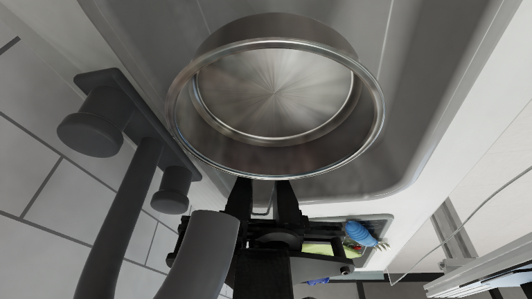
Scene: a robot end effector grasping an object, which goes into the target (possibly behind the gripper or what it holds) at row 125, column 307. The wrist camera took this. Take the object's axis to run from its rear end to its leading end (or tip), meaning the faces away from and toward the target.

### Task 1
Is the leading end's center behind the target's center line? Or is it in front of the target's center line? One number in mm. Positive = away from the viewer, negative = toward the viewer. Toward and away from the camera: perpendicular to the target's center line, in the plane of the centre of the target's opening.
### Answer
-31.2
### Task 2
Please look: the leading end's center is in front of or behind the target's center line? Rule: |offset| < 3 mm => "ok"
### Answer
In front
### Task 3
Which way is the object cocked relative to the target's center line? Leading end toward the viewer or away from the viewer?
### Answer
Toward
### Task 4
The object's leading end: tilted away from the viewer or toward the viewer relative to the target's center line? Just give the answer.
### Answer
Toward
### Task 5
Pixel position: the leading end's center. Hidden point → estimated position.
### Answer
[274, 92]
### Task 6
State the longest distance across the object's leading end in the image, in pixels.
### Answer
165 px
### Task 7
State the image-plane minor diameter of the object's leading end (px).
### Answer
128 px
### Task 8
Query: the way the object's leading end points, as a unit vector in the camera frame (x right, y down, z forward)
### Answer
[0.02, -0.84, 0.55]
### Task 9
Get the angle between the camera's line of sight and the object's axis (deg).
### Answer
43°
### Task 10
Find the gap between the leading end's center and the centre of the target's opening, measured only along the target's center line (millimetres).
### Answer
3.6 mm
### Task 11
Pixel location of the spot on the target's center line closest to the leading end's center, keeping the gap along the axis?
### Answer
[307, 129]
